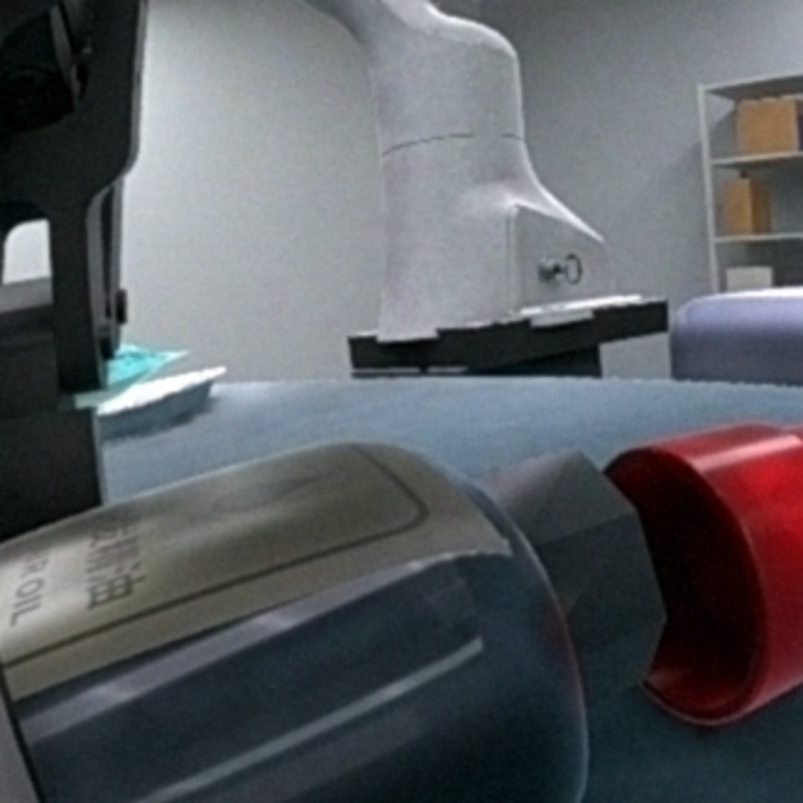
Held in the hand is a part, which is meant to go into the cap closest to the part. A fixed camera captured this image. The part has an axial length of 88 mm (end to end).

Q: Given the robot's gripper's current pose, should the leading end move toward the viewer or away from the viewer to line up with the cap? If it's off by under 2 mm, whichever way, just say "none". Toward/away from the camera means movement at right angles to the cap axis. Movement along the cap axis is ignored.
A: none
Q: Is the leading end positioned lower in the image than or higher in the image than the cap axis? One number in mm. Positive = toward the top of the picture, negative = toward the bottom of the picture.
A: 5.1
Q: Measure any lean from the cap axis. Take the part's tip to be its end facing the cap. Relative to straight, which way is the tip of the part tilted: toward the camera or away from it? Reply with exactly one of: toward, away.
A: toward
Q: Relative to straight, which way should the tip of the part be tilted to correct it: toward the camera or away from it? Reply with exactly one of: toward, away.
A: away
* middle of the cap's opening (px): (664, 590)
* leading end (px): (586, 565)
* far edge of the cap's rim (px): (603, 607)
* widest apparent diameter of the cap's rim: 255 px
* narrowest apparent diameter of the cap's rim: 145 px
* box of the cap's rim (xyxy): [593, 464, 753, 709]
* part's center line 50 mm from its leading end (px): (106, 747)
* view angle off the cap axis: 56 deg
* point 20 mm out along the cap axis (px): (499, 650)
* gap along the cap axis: 7.7 mm
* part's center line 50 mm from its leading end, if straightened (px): (95, 722)
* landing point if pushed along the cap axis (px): (646, 546)
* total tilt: 3 deg
